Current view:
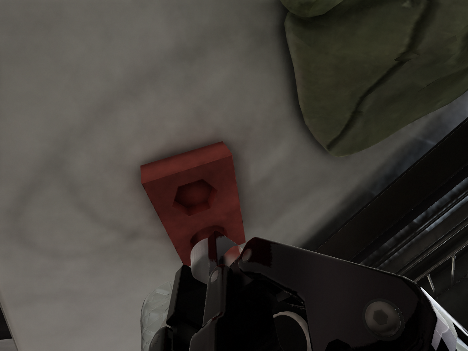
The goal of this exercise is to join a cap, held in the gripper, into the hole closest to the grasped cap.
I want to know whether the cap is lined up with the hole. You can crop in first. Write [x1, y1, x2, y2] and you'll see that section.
[170, 190, 270, 290]
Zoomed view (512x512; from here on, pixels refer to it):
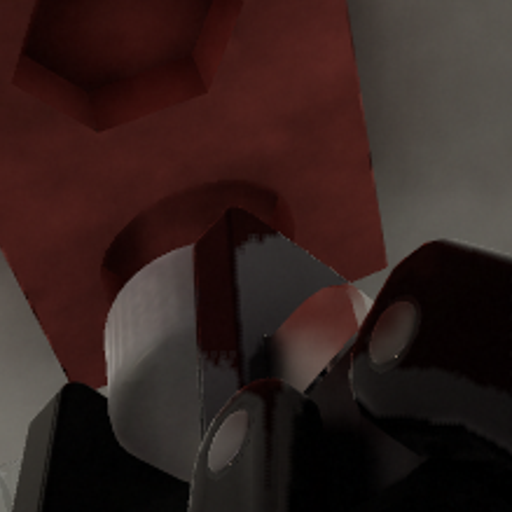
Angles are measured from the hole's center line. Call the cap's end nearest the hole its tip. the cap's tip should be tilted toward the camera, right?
yes
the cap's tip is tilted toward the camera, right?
no
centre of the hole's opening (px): [200, 254]
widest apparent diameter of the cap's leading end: 214 px
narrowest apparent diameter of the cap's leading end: 167 px
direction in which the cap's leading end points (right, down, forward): [-0.20, -0.36, 0.91]
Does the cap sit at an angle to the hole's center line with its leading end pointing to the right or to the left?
right
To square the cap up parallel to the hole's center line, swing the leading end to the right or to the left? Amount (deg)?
left, 7°
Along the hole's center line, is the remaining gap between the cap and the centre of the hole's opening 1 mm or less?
no
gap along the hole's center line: 16 mm
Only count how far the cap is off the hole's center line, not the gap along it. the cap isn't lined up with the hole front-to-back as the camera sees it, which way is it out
forward, toward the camera
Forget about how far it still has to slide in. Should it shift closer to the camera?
No
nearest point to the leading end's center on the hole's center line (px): [232, 344]
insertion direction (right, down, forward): [-0.36, -0.54, 0.76]
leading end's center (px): [211, 329]
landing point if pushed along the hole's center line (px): [181, 238]
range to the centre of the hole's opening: 16.4 cm
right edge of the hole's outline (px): [295, 216]
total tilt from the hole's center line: 16°
